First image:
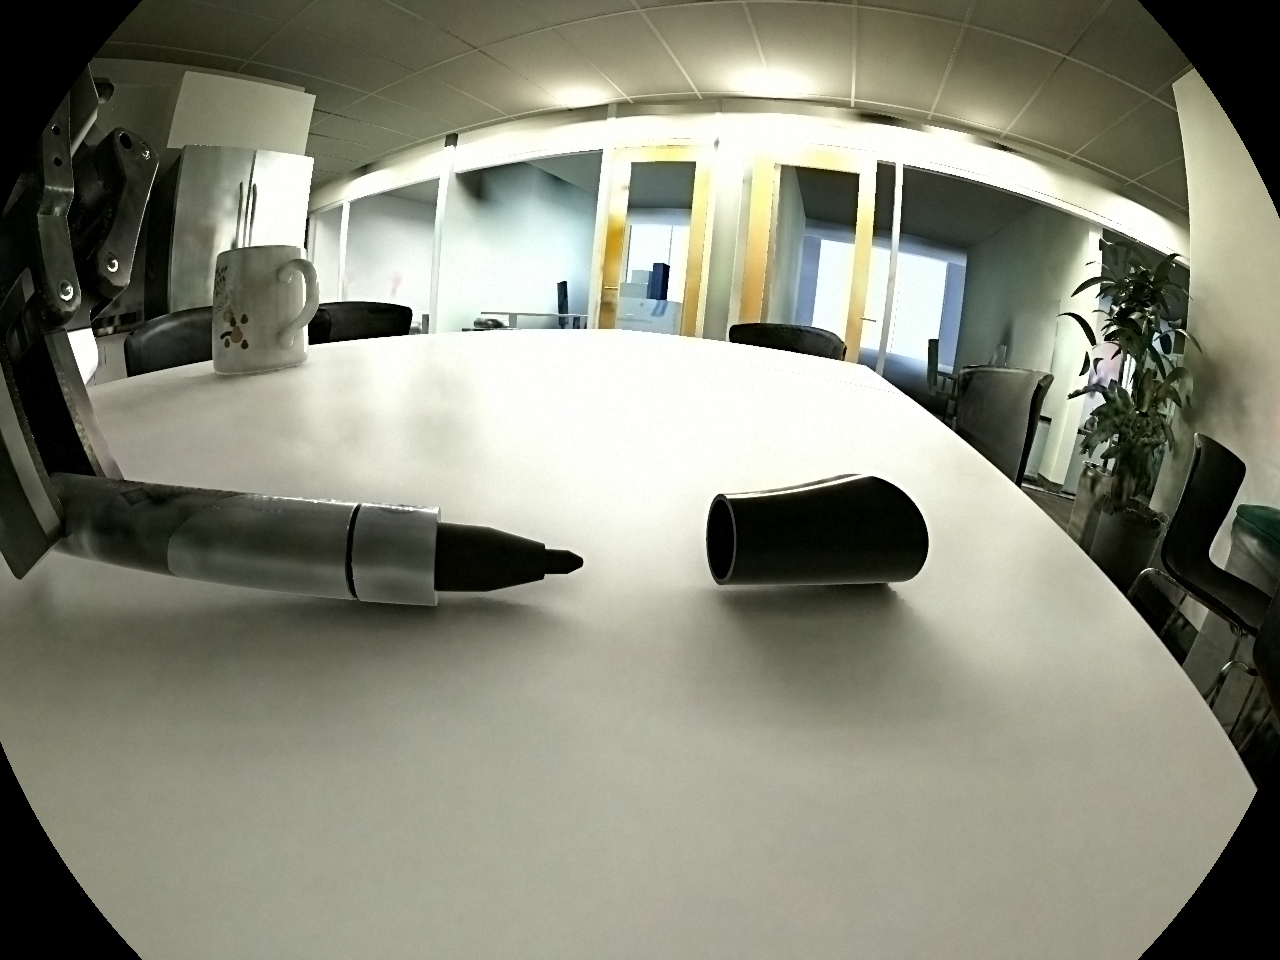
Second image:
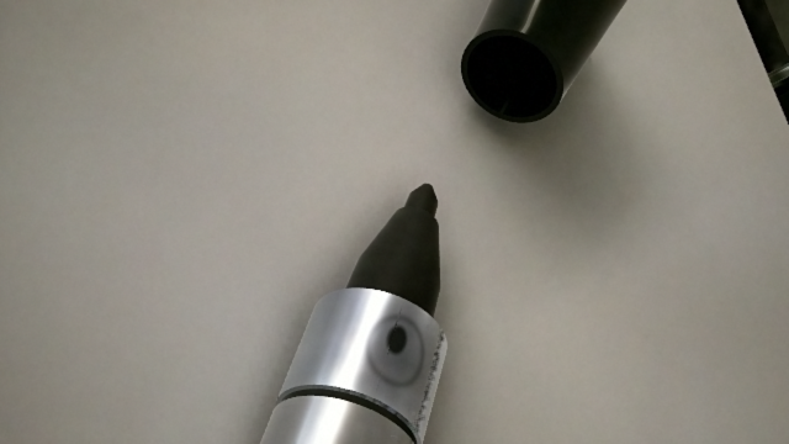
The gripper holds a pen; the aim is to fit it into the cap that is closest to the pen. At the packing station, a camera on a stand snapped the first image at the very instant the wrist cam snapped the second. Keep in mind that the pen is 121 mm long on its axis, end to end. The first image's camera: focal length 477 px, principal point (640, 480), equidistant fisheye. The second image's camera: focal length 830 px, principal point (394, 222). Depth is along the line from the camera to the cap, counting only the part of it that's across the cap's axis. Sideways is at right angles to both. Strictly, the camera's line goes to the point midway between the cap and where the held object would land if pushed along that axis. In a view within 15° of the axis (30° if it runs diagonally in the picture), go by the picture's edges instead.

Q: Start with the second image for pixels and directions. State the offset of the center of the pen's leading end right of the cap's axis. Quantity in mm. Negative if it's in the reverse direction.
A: -1

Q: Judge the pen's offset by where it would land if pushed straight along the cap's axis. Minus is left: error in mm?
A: -1 mm

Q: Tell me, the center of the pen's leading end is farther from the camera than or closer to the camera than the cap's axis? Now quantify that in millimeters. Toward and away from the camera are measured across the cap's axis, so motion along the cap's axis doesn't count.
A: 4 mm farther

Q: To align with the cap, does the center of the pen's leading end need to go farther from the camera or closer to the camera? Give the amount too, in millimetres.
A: 4 mm closer
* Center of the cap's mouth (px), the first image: (720, 539)
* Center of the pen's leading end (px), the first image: (583, 562)
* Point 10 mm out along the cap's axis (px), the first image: (662, 540)
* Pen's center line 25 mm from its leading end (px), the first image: (430, 555)
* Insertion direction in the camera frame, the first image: [0.99, 0.02, 0.16]
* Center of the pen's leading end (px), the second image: (427, 186)
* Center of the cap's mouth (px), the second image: (511, 77)
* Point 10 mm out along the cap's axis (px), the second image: (485, 117)
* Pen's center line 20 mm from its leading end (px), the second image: (387, 306)
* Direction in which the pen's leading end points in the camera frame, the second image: [0.25, -0.71, 0.65]
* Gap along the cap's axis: 23 mm
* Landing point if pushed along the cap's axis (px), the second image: (491, 89)
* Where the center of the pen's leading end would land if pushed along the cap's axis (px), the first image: (716, 560)
